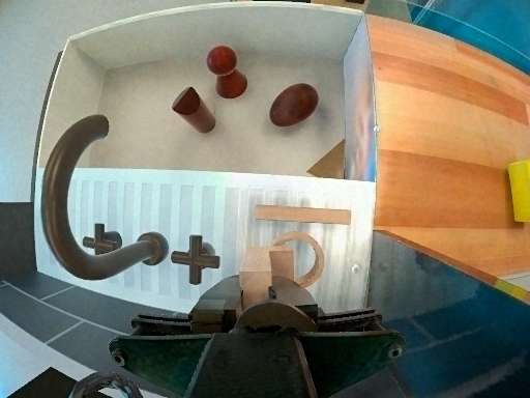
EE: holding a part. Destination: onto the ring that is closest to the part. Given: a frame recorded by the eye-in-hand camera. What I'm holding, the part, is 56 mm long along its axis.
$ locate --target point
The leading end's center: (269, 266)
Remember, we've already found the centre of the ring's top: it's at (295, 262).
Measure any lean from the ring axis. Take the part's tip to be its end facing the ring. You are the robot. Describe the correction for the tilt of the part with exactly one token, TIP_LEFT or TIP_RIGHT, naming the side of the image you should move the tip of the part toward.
TIP_RIGHT

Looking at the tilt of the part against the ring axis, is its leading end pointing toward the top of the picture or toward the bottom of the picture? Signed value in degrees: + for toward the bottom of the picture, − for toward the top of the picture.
-1

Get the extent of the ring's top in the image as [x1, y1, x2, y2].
[266, 233, 324, 290]

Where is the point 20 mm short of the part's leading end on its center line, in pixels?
(270, 275)

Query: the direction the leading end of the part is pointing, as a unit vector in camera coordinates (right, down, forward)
[-0.02, -0.01, 1.00]

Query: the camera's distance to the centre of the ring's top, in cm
17.2 cm

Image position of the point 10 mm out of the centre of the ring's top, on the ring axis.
(296, 266)

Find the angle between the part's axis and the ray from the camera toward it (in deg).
16

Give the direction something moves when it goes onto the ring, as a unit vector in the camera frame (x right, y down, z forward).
[0.05, 0.01, 1.00]

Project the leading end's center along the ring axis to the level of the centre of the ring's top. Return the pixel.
(269, 265)

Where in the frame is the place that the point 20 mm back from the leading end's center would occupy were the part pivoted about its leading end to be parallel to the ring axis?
(268, 275)
